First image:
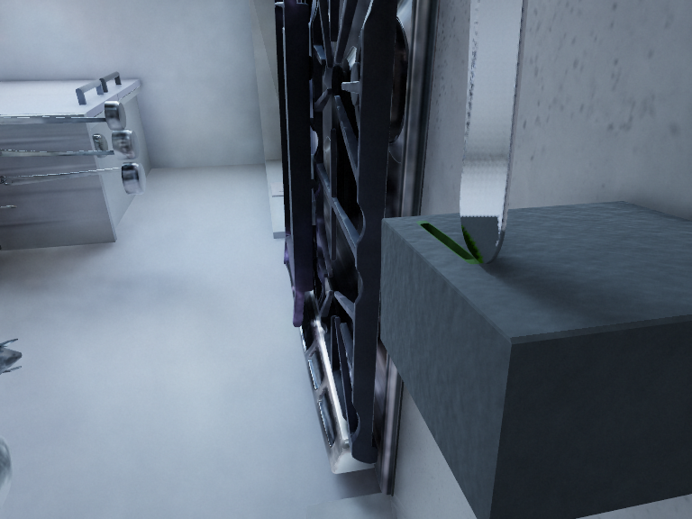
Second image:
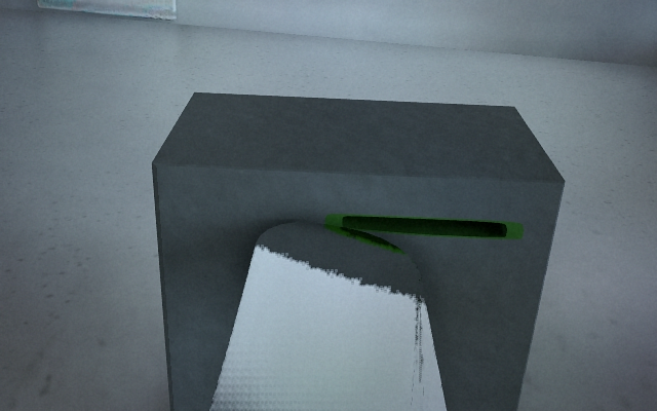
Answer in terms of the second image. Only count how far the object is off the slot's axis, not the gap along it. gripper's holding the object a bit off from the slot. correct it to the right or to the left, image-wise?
to the right
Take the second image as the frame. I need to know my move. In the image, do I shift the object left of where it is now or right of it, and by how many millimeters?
Right of it, 15.4 mm
